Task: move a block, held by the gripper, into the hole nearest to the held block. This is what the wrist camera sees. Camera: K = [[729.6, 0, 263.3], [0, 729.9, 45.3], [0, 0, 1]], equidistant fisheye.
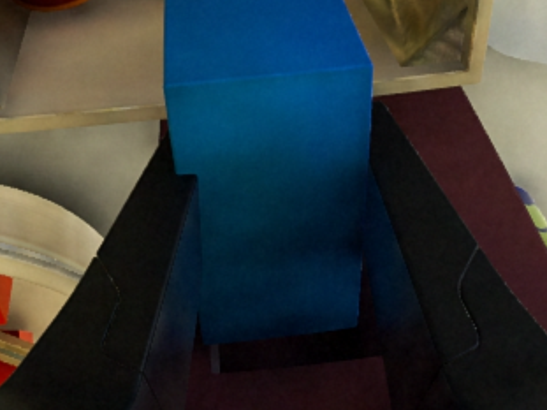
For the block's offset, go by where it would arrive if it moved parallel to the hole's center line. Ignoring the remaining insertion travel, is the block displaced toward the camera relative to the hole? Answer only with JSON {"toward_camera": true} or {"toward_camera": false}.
{"toward_camera": false}

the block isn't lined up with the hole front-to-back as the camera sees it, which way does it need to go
forward, toward the camera

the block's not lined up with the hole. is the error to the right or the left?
to the left

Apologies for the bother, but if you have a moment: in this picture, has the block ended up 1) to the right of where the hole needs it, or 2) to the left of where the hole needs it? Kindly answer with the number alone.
2

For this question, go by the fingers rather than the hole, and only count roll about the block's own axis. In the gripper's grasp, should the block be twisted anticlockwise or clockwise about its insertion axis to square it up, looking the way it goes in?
Clockwise

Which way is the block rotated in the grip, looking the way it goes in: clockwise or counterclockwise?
counterclockwise

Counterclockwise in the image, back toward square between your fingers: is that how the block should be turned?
No
